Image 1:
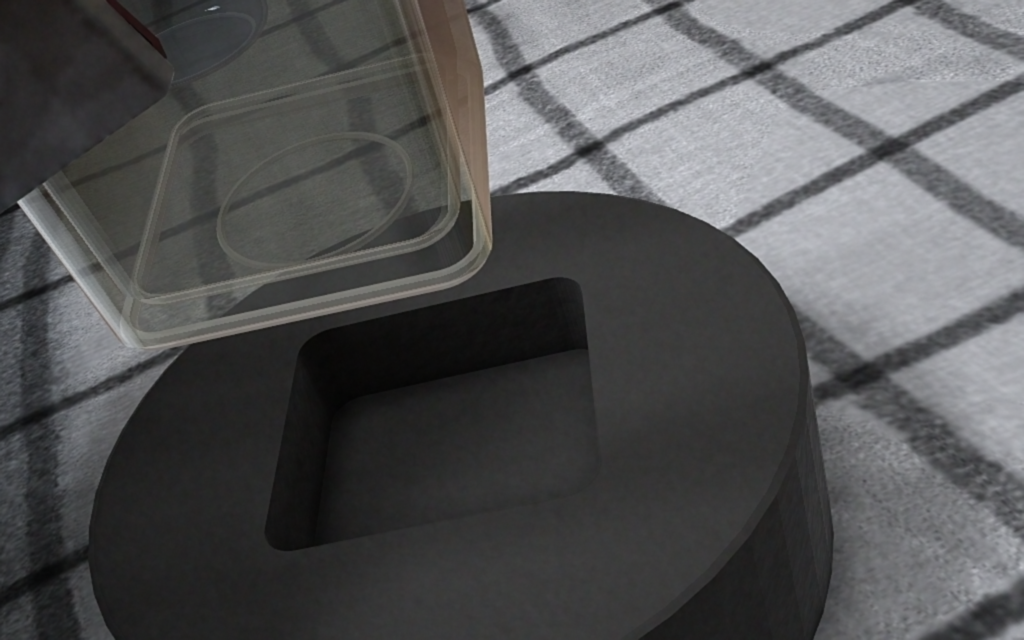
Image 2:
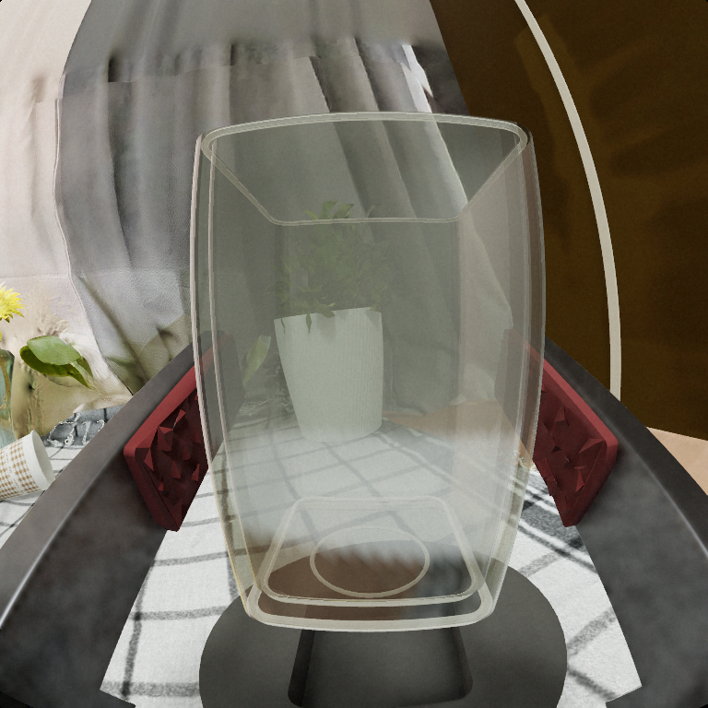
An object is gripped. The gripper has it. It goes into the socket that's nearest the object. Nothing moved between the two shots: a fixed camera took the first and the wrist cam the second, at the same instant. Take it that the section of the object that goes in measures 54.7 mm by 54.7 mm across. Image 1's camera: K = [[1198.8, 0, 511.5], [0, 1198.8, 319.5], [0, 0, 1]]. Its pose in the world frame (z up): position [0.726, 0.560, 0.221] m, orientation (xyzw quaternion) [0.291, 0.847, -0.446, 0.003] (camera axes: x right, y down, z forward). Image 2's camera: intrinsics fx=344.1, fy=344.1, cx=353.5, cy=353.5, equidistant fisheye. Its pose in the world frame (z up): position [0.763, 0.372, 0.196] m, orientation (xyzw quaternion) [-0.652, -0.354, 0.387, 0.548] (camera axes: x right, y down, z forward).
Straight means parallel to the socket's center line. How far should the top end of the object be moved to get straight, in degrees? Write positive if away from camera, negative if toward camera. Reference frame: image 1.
+6°
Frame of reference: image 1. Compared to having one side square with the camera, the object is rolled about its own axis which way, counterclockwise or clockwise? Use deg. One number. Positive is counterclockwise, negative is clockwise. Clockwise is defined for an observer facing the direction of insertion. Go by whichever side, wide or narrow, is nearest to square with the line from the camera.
-19
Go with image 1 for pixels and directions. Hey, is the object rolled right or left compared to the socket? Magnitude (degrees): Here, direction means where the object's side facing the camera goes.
0°
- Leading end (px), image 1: (316, 200)
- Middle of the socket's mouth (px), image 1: (433, 402)
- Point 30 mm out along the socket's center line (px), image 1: (375, 266)
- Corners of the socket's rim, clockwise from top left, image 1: (301, 335), (580, 271), (603, 488), (259, 557)
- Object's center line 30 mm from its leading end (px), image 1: (237, 28)
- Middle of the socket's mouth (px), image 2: (378, 641)
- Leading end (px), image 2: (369, 558)
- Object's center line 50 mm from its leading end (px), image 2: (368, 370)
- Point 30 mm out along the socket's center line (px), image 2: (370, 586)
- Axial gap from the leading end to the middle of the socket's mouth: 44.7 mm
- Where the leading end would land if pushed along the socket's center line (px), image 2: (382, 650)
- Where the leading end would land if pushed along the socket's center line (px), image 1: (410, 411)
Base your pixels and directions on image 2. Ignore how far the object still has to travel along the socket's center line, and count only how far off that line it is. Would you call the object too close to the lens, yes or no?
Yes
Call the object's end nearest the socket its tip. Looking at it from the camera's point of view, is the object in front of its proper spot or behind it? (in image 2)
front
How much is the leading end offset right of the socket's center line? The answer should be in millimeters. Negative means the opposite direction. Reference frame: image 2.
0.8
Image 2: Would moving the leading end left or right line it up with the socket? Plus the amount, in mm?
Left, 0.8 mm
